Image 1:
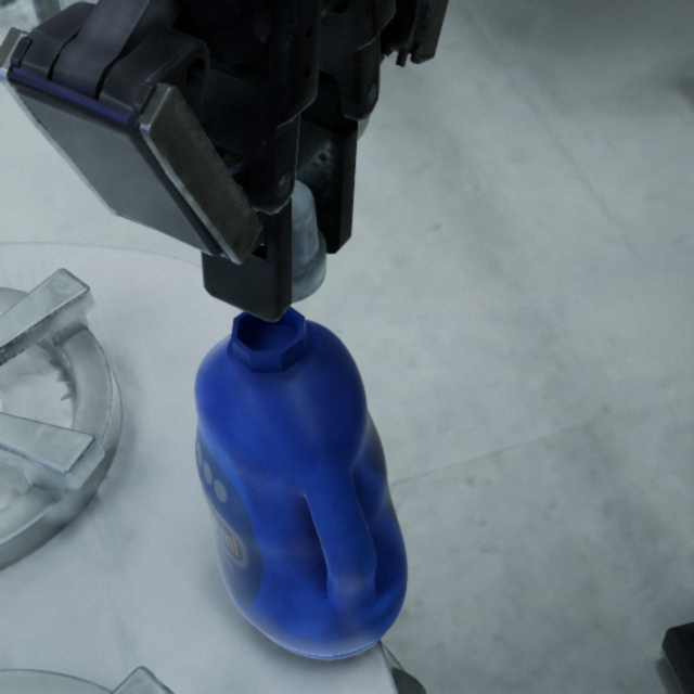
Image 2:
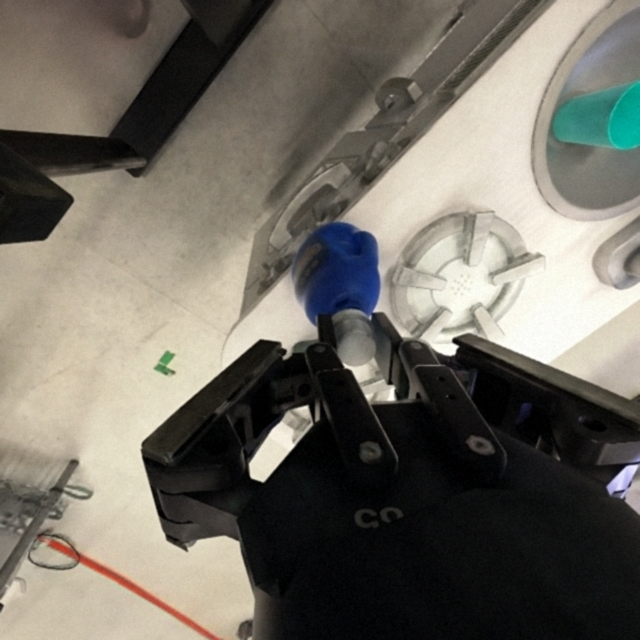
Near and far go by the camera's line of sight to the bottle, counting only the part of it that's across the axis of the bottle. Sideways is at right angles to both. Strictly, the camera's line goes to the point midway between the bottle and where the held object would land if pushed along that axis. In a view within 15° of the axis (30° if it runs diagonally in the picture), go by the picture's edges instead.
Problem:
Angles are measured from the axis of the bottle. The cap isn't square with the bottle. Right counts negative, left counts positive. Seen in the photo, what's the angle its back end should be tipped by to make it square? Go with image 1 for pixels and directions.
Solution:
6°
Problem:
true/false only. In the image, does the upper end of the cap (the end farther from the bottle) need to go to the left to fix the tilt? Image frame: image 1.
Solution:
true
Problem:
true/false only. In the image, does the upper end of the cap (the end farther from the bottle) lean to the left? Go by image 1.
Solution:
false
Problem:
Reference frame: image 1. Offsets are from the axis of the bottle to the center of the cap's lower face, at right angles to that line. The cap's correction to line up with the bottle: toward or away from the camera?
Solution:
Toward
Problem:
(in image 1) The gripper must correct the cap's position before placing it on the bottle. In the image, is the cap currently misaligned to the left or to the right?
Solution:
To the right
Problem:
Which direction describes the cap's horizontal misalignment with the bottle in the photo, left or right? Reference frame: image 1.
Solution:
Right
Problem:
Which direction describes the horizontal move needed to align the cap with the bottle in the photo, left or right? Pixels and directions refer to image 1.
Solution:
Left
